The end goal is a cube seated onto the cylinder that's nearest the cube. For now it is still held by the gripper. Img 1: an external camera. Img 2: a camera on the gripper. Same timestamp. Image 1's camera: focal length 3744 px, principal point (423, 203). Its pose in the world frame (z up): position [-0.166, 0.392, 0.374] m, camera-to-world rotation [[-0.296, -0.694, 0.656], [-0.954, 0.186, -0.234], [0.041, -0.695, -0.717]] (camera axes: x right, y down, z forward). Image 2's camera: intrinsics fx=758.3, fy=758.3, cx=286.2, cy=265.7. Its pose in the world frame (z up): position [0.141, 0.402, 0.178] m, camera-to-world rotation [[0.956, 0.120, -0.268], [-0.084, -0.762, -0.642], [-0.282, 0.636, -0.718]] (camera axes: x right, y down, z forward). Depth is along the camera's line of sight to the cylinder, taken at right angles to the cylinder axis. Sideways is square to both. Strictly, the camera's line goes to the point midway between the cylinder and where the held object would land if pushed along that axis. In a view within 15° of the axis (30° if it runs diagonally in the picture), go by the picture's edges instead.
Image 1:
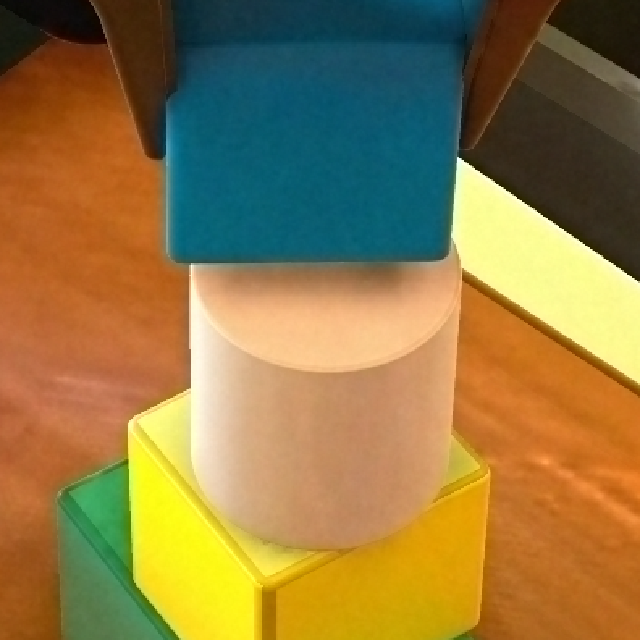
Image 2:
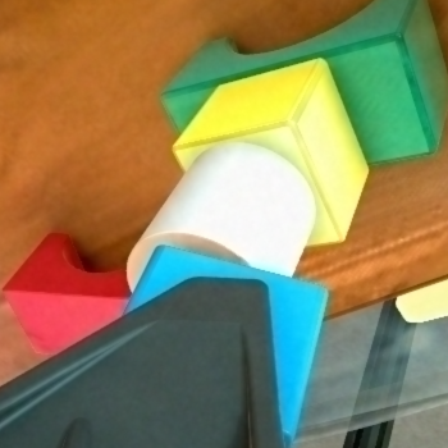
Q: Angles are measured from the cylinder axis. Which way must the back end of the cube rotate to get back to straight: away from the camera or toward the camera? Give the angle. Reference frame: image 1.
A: Toward the camera, 5°

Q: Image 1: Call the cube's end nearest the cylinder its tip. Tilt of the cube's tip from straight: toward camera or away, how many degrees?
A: Toward, 5°

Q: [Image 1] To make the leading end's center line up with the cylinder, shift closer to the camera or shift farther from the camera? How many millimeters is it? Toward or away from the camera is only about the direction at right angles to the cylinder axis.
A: 8.4 mm closer
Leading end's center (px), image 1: (304, 173)
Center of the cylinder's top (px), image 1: (326, 267)
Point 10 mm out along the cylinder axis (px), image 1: (328, 201)
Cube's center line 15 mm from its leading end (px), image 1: (307, 62)
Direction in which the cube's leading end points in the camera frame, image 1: [-0.04, 0.75, 0.65]
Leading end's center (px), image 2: (233, 322)
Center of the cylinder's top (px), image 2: (198, 295)
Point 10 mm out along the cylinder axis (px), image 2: (177, 333)
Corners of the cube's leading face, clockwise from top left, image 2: (155, 241), (331, 285), (301, 393), (151, 354)
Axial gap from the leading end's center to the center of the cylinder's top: 5.5 mm
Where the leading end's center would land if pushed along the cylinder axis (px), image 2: (244, 301)
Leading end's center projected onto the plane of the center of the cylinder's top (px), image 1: (303, 209)

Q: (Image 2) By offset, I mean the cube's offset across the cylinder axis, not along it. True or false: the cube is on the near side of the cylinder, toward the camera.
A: True

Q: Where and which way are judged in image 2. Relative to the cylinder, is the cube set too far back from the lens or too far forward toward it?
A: Too far forward toward the lens, 4.0 mm.
